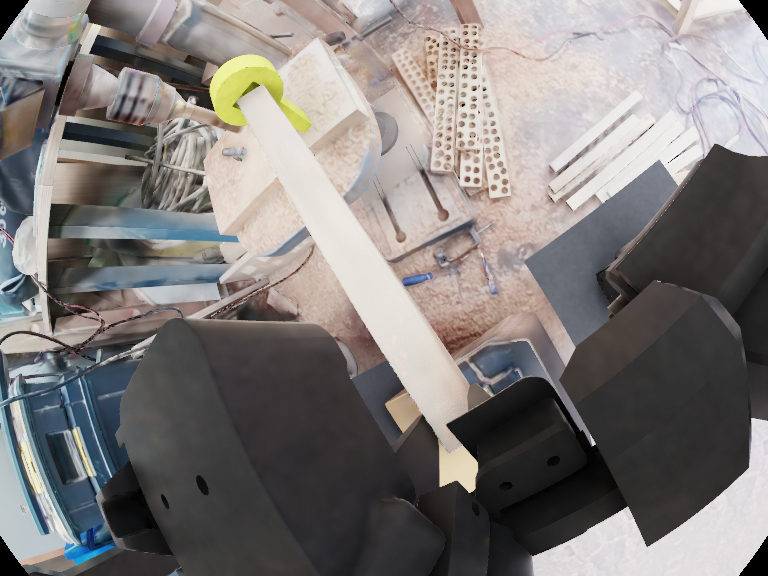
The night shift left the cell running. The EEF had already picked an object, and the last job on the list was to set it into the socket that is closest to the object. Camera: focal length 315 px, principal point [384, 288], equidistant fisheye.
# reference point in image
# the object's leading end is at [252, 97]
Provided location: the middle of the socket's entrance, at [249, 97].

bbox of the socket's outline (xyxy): [231, 81, 267, 112]
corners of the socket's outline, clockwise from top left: [253, 81], [267, 88], [246, 112], [231, 106]
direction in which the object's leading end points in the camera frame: [-0.53, -0.81, 0.26]
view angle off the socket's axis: 35°
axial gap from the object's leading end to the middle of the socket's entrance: 3.8 mm
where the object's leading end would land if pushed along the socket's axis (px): [251, 95]
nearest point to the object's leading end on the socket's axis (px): [250, 99]
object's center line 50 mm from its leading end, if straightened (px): [267, 128]
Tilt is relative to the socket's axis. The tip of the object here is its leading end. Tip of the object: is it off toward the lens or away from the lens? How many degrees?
Away from the lens, 3°
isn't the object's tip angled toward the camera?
no
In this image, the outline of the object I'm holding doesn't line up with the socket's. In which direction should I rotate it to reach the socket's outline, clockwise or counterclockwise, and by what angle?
Counterclockwise, 24°.
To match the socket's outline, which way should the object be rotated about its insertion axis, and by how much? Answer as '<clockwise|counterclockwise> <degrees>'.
counterclockwise 24
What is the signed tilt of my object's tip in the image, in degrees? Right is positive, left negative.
-3°
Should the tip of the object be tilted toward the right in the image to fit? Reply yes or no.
yes
